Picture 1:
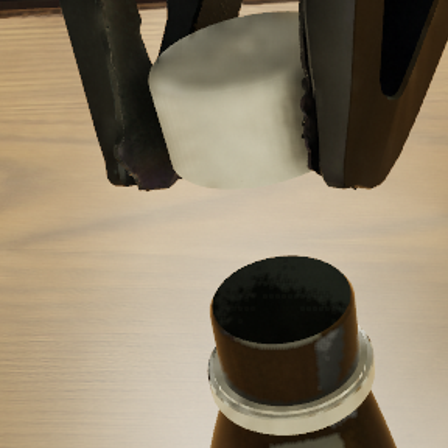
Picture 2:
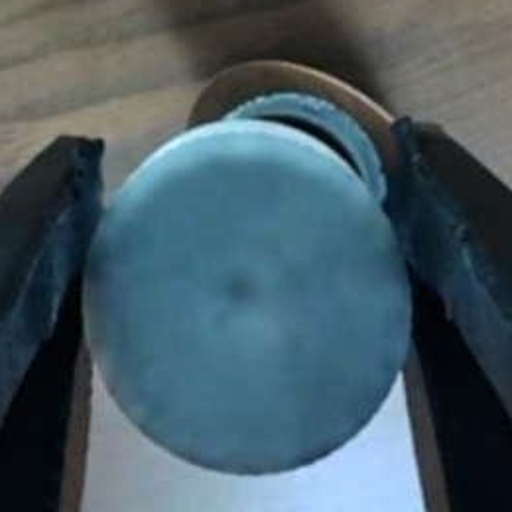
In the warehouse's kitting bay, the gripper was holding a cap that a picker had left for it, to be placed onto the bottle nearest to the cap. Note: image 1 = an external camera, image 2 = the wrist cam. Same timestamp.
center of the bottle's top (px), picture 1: x=281, y=297
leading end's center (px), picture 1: x=266, y=139
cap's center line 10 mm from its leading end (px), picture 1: x=251, y=81
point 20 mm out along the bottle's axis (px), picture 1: x=267, y=201
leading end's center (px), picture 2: x=246, y=265
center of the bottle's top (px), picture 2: x=277, y=204
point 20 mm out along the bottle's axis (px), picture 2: x=259, y=227
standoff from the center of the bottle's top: 30.4 mm
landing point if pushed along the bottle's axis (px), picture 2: x=277, y=220
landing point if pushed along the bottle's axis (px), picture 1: x=287, y=290
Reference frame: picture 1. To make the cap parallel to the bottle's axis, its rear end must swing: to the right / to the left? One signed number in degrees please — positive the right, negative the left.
6
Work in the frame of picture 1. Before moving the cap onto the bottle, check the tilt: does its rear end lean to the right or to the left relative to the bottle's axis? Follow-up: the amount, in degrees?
6° left
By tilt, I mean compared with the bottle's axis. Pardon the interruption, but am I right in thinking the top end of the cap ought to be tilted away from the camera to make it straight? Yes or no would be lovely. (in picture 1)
No
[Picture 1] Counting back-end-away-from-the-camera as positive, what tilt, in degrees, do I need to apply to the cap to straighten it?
-4 degrees
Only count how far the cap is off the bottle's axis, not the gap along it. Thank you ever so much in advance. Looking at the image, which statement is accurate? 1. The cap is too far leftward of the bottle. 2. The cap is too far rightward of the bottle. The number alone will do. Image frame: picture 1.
2
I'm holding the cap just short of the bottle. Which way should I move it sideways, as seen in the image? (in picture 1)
Left.
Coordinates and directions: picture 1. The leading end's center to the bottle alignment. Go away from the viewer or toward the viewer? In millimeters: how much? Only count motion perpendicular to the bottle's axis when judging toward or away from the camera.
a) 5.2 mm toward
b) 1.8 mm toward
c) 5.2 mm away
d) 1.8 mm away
b
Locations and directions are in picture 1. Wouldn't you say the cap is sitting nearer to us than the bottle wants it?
No
